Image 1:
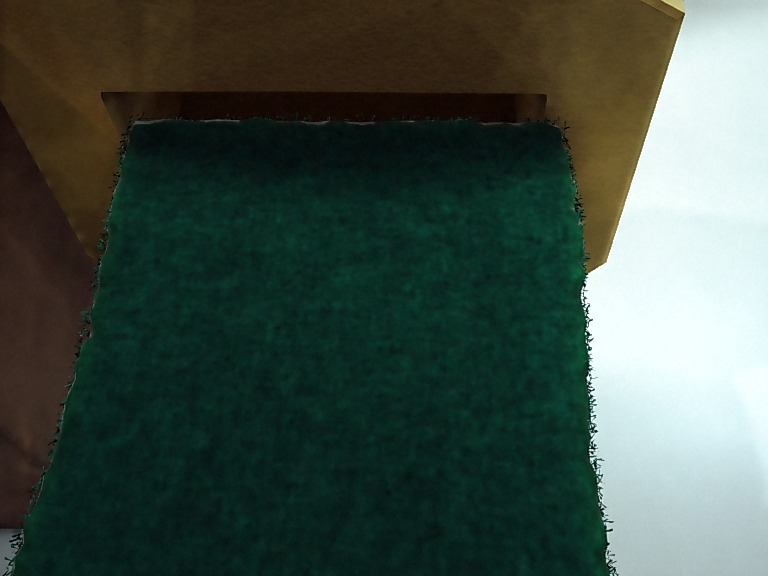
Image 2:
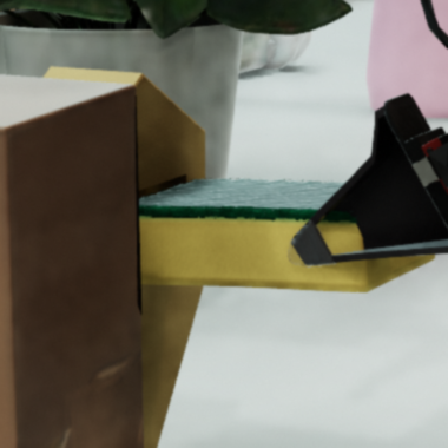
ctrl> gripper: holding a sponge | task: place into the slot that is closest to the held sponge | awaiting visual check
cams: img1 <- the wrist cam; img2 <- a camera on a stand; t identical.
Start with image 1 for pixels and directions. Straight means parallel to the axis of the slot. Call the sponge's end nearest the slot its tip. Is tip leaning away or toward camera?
away
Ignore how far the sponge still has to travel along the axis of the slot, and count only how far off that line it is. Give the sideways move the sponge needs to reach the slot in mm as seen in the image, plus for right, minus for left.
-3.9 mm
